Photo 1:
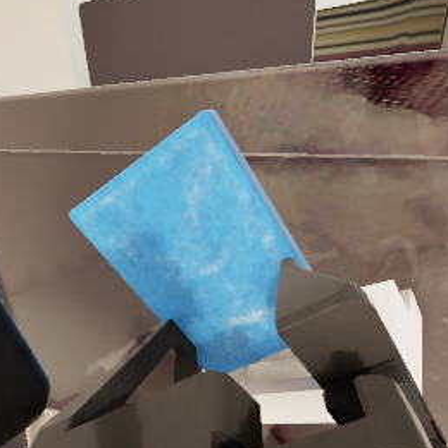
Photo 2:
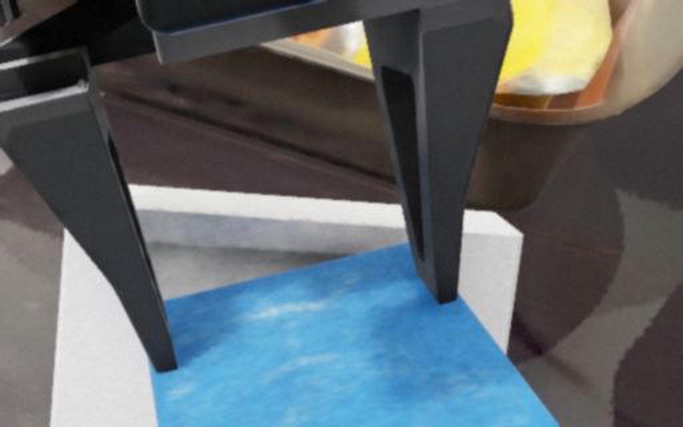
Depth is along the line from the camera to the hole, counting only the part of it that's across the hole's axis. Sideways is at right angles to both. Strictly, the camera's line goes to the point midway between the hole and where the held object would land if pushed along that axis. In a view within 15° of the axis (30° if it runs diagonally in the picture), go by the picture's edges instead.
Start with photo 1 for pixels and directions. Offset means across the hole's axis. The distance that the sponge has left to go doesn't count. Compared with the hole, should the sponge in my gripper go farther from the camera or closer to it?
It should go farther from the camera.
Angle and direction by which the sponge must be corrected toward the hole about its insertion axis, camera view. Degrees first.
18° clockwise
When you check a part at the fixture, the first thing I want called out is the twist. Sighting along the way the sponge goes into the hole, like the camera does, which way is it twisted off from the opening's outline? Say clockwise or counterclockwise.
counterclockwise
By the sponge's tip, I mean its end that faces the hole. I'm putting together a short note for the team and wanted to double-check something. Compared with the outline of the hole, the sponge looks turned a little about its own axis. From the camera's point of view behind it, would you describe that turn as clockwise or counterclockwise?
Counterclockwise
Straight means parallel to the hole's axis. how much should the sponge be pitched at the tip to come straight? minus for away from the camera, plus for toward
-4°
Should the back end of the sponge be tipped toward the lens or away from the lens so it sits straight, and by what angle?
Toward the lens, 4°
